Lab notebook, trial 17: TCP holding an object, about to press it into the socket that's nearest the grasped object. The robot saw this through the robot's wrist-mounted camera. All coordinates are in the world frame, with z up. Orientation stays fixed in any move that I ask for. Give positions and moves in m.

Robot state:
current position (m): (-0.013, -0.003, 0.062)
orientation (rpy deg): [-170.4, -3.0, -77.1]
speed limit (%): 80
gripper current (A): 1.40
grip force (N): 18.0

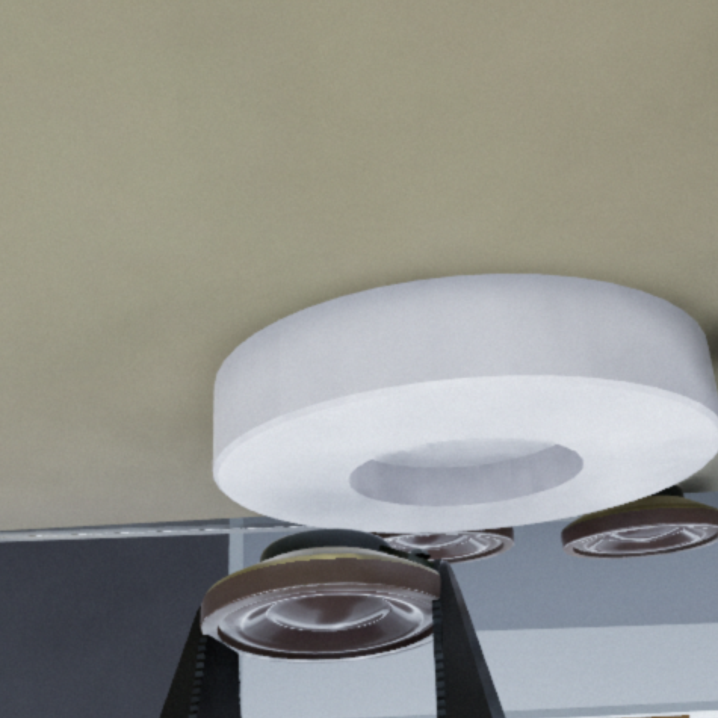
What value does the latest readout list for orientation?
[-170.4, -3.0, -77.1]
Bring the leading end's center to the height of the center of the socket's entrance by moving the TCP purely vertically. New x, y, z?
(-0.013, -0.003, 0.052)
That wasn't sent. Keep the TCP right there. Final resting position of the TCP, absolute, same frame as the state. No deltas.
(-0.013, -0.003, 0.062)
